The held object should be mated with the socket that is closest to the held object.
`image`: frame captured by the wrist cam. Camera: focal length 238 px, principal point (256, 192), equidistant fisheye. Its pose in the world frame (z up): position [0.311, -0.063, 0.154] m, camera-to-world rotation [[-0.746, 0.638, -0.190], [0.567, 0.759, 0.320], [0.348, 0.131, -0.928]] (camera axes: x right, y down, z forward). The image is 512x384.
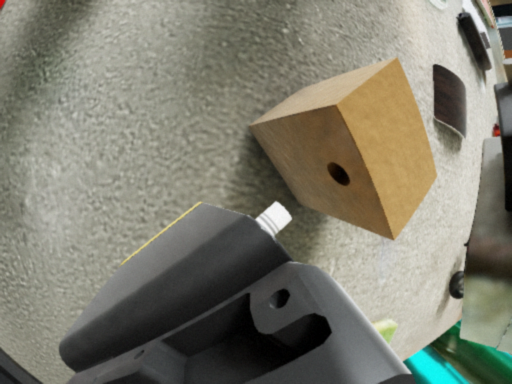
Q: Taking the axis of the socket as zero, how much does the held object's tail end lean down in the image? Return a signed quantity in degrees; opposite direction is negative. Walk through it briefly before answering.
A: Leading end at (283, 211)
10 mm back along its center line: (266, 225)
If it were straight, that would be at (266, 226)
The difference has a component of 0.1 px up in the image
At about 2.3 px/mm, that's 0.1 / 2.3 = 0.0 mm
Its tail end leans asin(0.0 / 10) = 0° that way
Answer: 0
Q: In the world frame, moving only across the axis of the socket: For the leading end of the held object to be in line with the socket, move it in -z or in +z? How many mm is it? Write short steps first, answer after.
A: Move down in the image ≈ 4.9 mm, along [0.00, 0.88, 0.47]
Move away from the camera ≈ -5.3 mm, along [0.00, 0.47, -0.88]
z: 4.9 × 0.47 + -5.3 × -0.88 = 7.0 mm
Answer: +z, 7.0 mm
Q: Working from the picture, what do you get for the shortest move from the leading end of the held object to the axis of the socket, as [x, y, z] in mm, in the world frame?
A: [0.0, 1.8, 7.0]
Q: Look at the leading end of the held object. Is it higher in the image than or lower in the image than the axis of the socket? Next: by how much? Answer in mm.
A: Higher, 4.9 mm
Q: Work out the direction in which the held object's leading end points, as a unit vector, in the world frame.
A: [-1.00, 0.01, 0.00]
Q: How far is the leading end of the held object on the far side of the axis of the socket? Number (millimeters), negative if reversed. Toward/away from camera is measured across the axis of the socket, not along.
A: 5.3
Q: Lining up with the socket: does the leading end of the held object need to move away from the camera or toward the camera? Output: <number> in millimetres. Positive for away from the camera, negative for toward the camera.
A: -5.3
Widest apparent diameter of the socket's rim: 30 px
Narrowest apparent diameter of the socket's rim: 14 px
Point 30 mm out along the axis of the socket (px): (292, 218)
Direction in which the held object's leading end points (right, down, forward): [0.75, -0.63, 0.19]
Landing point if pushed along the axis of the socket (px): (327, 170)
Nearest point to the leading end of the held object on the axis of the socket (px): (293, 217)
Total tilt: 1°
